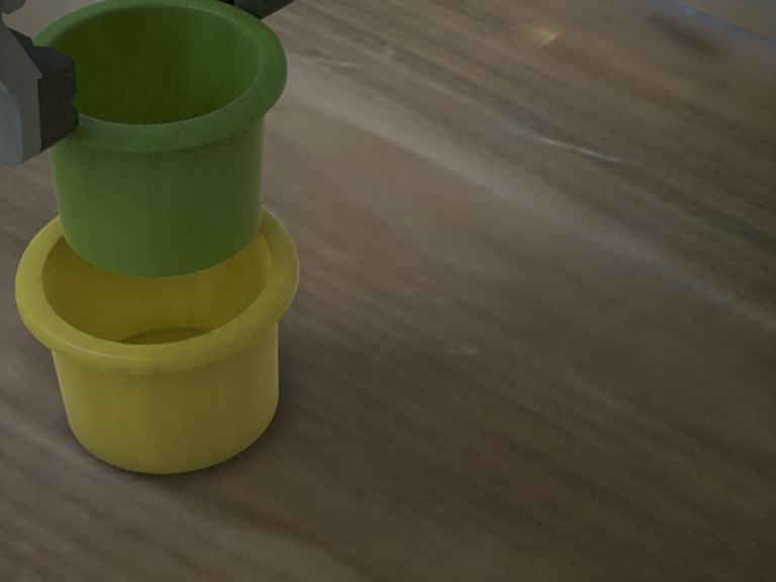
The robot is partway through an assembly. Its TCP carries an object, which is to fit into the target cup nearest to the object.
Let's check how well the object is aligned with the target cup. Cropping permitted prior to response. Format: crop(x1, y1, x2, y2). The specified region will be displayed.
crop(0, 30, 450, 480)
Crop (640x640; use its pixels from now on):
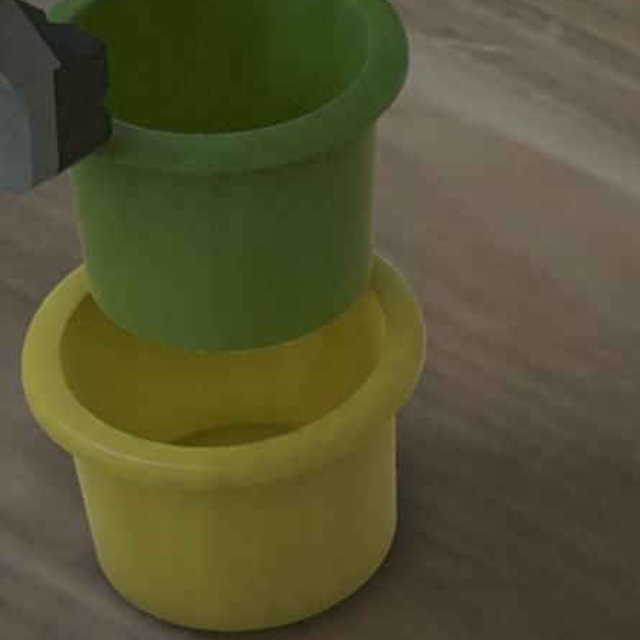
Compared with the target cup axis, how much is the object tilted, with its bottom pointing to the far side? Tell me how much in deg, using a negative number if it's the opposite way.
-2.6
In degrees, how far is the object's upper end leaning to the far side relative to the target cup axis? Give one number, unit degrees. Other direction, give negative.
2.6
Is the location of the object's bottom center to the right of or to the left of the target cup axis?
Right
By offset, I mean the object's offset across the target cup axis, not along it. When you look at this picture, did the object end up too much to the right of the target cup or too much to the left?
right
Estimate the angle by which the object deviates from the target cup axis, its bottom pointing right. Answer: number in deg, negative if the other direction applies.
-2.4
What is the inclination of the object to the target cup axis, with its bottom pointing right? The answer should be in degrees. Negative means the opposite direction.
-2.4
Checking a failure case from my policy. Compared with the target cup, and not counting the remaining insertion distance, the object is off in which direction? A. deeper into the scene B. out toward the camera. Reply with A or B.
A
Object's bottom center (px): (230, 268)
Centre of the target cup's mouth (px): (222, 336)
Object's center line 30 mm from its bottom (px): (217, 85)
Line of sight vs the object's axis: 54.1 degrees
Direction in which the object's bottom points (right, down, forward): [0.01, 0.79, 0.61]
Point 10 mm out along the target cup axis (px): (215, 279)
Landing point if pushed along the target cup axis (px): (232, 290)
